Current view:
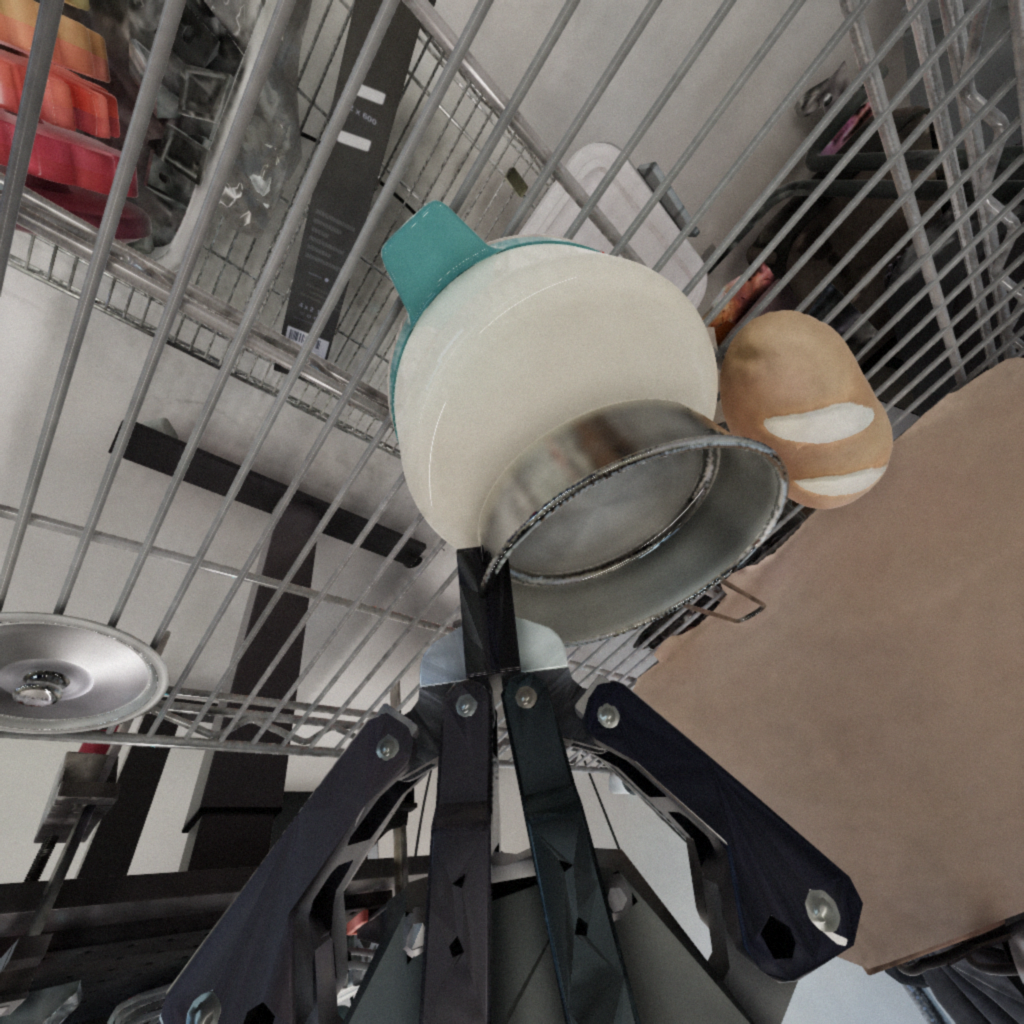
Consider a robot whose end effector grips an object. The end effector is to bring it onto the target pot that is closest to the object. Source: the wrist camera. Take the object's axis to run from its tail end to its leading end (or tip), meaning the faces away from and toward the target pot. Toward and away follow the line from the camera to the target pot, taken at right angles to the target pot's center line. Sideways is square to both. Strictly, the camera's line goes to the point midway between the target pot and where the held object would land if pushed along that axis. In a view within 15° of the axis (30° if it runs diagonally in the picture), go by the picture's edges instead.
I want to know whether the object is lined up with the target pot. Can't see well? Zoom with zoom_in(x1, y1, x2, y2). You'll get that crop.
zoom_in(360, 130, 940, 710)
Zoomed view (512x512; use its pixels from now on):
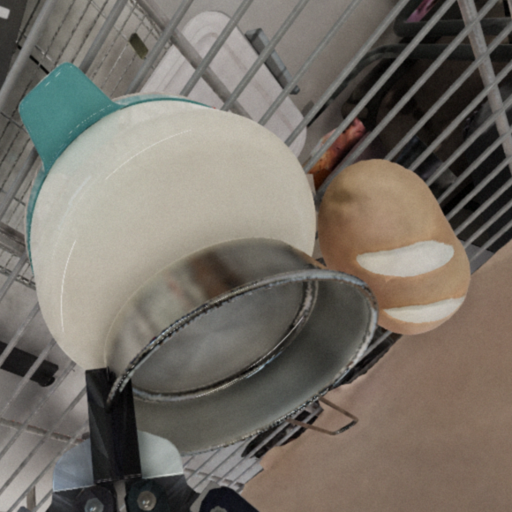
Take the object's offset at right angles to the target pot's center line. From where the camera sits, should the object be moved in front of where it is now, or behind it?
in front
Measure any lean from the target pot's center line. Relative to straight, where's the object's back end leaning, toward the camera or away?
It's leaning away from the camera.
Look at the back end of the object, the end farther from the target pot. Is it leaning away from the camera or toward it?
Away
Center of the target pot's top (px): (191, 286)
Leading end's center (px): (209, 329)
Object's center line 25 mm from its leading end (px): (238, 379)
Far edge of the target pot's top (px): (245, 355)
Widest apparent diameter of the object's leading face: 225 px
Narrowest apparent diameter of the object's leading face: 131 px
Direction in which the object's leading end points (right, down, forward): [-0.29, -0.72, 0.63]
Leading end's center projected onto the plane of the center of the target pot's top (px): (196, 313)
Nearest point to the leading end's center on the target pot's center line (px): (205, 302)
